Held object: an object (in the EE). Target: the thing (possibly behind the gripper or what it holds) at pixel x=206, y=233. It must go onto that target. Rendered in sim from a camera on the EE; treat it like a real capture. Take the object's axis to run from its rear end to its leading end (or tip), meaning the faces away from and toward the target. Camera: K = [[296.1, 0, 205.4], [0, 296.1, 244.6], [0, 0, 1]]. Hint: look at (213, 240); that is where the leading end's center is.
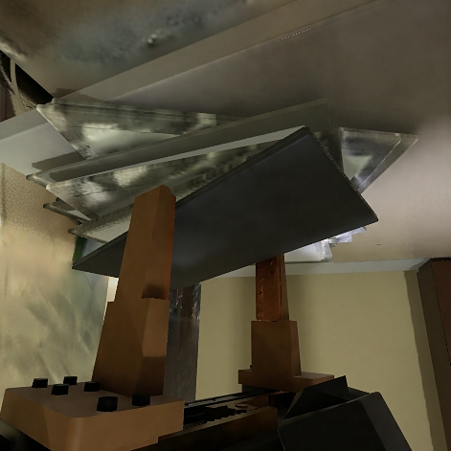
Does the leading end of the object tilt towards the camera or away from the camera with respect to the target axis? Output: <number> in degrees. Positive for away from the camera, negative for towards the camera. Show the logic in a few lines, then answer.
Leading end at (213, 240)
10 mm back along its center line: (215, 262)
If it were straight, that would be at (212, 263)
The difference has a component of 0.6 px towards the camera
At about 0.58 px/mm, that's 0.6 / 0.58 = 1.0 mm
Its rear end leans asin(1.0 / 10) = 6° that way, so its leading end points away from the camera
So: +6
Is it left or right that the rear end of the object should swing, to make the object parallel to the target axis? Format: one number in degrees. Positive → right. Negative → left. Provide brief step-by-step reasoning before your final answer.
Leading end at (213, 240)
10 mm back along its center line: (215, 262)
If it were straight, that would be at (212, 263)
The difference has a component of 3.0 px right
At about 2.41 px/mm, that's 3.0 / 2.41 = 1.2 mm
Its rear end leans asin(1.2 / 10) = 7° that way, so its leading end points left
So: -7
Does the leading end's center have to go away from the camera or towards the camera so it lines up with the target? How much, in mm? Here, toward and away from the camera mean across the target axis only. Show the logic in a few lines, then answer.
Leading end at (213, 240), target at (206, 233)
Gap along the axis ≈ 9.6 mm
Pushed straight on, it lands at (213, 219)
Its miss has a component of 13.7 px towards the camera
Scale that way ≈ 0.76 px/mm
Offset = 13.7 / 0.76 = 18.0 mm
So: away, 18.0 mm
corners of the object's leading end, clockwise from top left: (71, 263), (306, 123), (376, 215), (177, 285)
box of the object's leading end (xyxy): [71, 123, 376, 285]
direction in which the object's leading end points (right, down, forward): [-0.09, -0.91, 0.40]
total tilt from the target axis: 10°
